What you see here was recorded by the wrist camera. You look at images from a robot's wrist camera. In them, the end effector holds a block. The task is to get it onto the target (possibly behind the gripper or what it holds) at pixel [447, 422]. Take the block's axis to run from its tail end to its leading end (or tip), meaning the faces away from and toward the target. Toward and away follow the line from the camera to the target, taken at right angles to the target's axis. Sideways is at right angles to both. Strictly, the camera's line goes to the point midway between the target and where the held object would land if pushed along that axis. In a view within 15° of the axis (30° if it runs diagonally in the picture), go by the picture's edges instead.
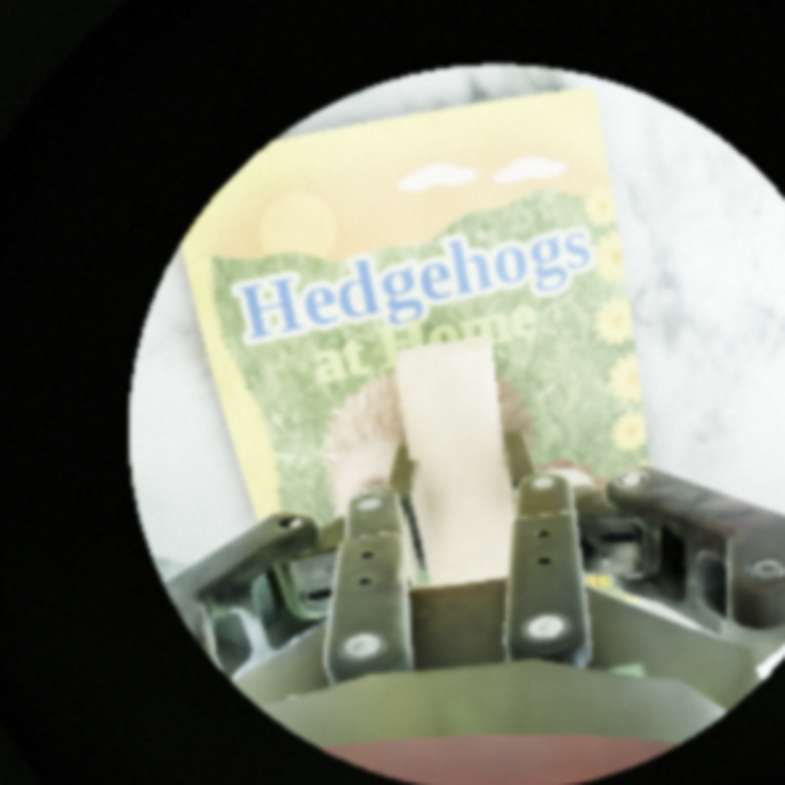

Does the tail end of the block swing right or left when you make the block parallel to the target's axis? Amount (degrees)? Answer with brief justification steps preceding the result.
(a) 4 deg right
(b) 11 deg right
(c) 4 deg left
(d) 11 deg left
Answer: Leading end at [462, 466]
10 mm back along its center line: [462, 480]
If it were straight, that would be at [469, 480]
The difference has a component of 6.8 px left
At about 3.65 px/mm, that's 6.8 / 3.65 = 1.9 mm
Its tail end leans asin(1.9 / 10) = 11° that way, so its leading end points right
Answer: b
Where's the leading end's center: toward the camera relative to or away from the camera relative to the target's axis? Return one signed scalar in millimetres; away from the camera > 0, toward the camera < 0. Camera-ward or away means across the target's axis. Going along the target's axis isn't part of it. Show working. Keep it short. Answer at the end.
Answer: Leading end at [462, 466], target at [447, 422]
Gap along the axis ≈ 15.1 mm
Pushed straight on, it lands at [451, 447]
Its miss has a component of 23.7 px away from the camera
Scale that way ≈ 2.98 px/mm
Offset = 23.7 / 2.98 = 8.0 mm
Answer: 8.0
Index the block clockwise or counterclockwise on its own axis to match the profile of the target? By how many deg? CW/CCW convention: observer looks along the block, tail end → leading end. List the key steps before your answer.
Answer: Across its leading end, its midline runs from [419, 471] to [505, 461]
Matched to the target, that would run from [419, 473] to [504, 458]
So it's rolled about 4° clockwise
Answer: counterclockwise, 4 deg
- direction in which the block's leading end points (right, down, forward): [-0.01, -0.09, 1.00]
